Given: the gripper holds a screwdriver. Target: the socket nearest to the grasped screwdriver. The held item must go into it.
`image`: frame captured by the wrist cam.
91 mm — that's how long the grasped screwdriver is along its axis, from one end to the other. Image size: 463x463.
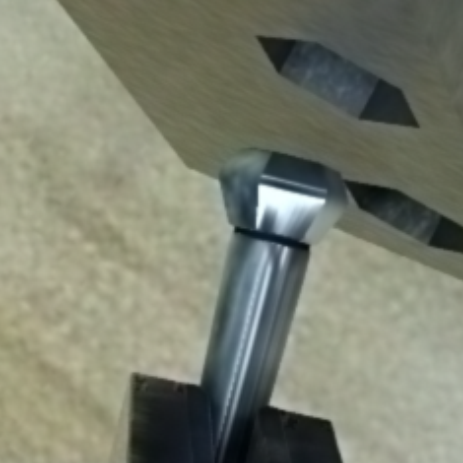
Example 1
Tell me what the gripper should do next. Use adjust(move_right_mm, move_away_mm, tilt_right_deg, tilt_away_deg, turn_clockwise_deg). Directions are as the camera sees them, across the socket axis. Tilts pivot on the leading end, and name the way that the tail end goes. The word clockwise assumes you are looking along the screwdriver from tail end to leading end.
adjust(0.6, -4.9, -14, -10, 0)
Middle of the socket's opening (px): [337, 82]
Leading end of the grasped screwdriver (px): [291, 156]
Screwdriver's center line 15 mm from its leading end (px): [253, 316]
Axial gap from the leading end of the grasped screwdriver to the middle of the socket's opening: 7 mm
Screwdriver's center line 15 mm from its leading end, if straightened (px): [216, 300]
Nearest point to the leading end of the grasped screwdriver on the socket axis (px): [303, 148]
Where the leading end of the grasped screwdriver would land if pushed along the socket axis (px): [325, 92]
